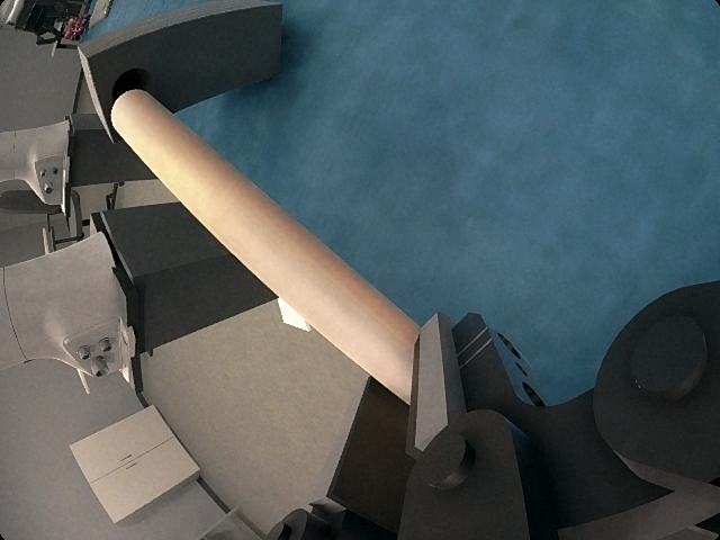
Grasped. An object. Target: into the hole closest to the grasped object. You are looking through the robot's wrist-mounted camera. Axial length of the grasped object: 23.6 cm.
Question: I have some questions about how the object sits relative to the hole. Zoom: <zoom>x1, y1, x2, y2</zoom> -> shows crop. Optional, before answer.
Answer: <zoom>50, 10, 230, 190</zoom>
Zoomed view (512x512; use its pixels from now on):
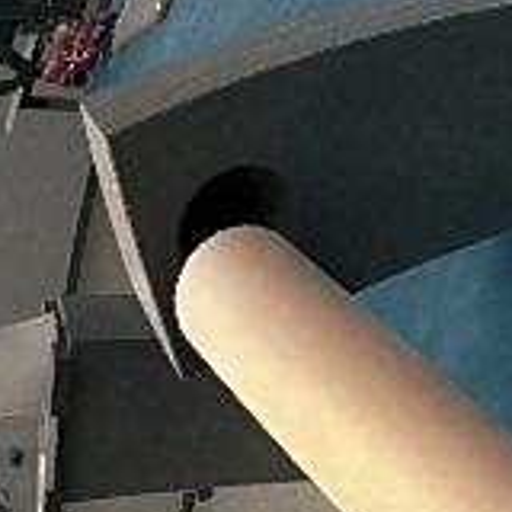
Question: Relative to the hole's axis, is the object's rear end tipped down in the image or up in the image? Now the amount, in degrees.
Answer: Down, 15.5°
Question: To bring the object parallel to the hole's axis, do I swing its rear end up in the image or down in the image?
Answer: Up
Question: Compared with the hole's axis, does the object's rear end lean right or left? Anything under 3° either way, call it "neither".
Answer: Right
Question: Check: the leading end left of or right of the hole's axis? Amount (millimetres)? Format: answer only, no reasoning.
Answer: Left, 4.7 mm
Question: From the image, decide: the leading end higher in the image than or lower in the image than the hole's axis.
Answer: Lower
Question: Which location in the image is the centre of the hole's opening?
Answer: [239, 230]
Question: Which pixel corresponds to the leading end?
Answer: [220, 273]
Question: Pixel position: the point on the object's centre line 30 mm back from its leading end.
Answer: [347, 403]
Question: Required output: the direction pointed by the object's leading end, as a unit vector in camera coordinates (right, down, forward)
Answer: [-0.75, -0.66, 0.01]
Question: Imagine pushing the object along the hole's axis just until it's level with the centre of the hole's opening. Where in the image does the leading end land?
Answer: [210, 260]
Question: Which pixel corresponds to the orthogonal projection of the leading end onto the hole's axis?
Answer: [250, 241]
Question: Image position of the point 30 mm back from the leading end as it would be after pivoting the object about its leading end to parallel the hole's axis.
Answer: [294, 361]
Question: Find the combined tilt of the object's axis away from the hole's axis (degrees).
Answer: 16.1°
